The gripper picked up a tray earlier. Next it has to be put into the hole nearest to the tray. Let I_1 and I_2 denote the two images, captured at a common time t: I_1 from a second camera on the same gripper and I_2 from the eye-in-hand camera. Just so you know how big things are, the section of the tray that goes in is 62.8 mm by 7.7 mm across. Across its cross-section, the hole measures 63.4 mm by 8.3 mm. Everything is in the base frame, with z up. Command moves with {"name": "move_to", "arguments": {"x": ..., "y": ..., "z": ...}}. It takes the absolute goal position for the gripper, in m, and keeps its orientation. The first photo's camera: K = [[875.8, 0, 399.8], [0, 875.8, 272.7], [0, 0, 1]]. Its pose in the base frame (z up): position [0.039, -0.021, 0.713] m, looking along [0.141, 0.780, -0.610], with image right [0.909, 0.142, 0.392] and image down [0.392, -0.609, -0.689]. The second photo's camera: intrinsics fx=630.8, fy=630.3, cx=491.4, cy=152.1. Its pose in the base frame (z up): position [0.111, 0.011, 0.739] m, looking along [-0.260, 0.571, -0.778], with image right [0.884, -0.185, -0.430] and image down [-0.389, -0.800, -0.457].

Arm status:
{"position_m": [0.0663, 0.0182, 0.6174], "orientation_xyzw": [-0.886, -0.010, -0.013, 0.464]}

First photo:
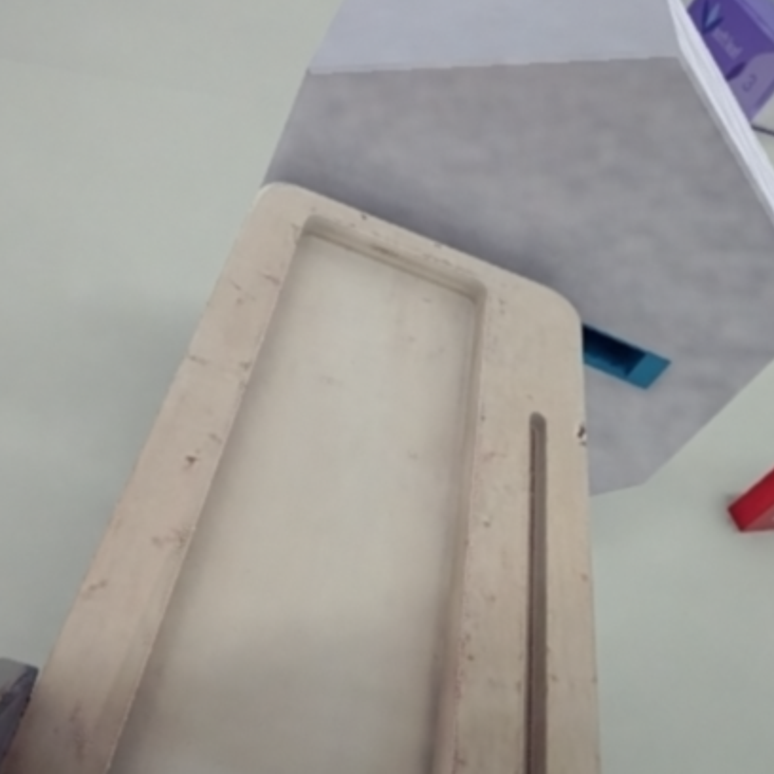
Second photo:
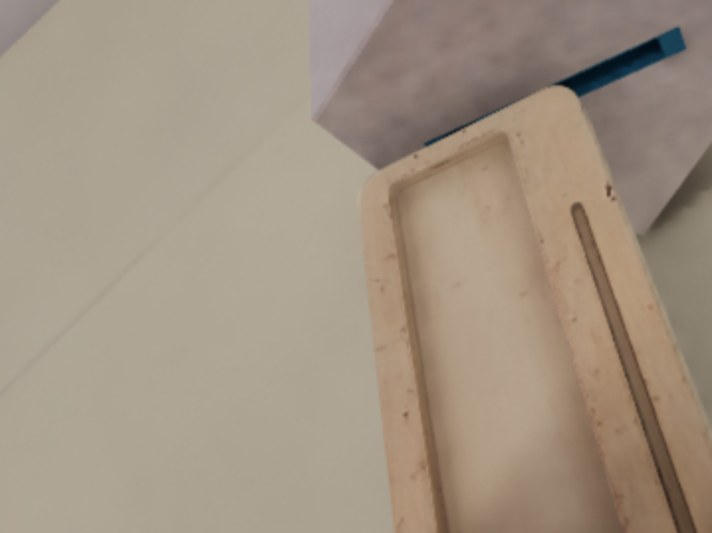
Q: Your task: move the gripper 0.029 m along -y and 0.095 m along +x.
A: {"name": "move_to", "arguments": {"x": 0.1613, "y": -0.0108, "z": 0.6174}}
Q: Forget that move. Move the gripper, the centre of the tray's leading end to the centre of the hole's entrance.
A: {"name": "move_to", "arguments": {"x": 0.0888, "y": 0.0277, "z": 0.6058}}
